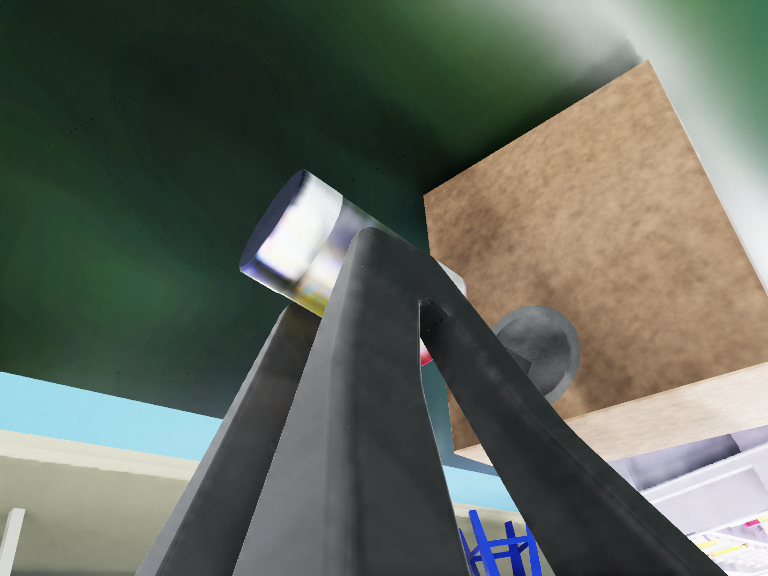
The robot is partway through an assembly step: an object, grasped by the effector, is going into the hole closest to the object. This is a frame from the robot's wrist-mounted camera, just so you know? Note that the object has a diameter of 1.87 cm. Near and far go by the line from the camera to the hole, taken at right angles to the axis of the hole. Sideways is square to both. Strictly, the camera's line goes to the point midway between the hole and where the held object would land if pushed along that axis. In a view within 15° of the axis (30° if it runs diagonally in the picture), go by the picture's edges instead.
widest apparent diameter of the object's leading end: 105 px
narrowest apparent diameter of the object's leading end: 49 px
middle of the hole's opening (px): [526, 357]
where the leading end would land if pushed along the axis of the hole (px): [519, 370]
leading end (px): [433, 321]
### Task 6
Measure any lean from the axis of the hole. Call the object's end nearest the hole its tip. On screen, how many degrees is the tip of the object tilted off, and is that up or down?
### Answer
2.0°, down
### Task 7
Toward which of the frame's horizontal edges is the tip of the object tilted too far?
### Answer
Toward the bottom edge
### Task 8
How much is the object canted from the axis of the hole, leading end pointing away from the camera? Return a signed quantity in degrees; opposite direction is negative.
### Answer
-18.8
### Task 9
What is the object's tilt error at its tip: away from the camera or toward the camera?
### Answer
The tip is off by 18.8° toward the camera.
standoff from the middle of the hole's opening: 30.8 mm
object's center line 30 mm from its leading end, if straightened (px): [307, 250]
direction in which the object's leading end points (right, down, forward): [0.78, 0.50, 0.37]
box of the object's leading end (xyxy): [399, 276, 470, 369]
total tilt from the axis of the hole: 18.9°
